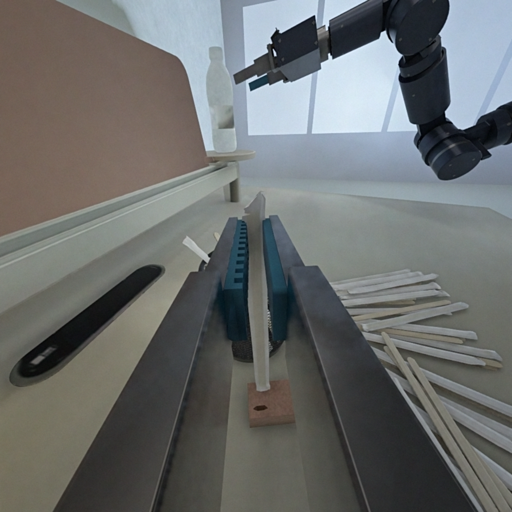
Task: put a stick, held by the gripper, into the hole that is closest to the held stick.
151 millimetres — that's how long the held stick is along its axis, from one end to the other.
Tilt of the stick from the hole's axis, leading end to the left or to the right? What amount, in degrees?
right, 1°

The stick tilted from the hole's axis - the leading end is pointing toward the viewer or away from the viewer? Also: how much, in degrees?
0°

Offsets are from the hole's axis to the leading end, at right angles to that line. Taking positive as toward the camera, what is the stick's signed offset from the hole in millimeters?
-5 mm

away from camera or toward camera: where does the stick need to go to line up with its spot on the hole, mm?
toward camera, 5 mm
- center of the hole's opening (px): (260, 408)
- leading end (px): (263, 389)
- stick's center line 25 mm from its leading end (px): (262, 372)
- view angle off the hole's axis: 21°
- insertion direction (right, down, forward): [0.03, 0.85, 0.53]
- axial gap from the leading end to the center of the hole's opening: 17 mm
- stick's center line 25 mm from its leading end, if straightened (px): (262, 372)
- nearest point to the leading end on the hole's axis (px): (260, 397)
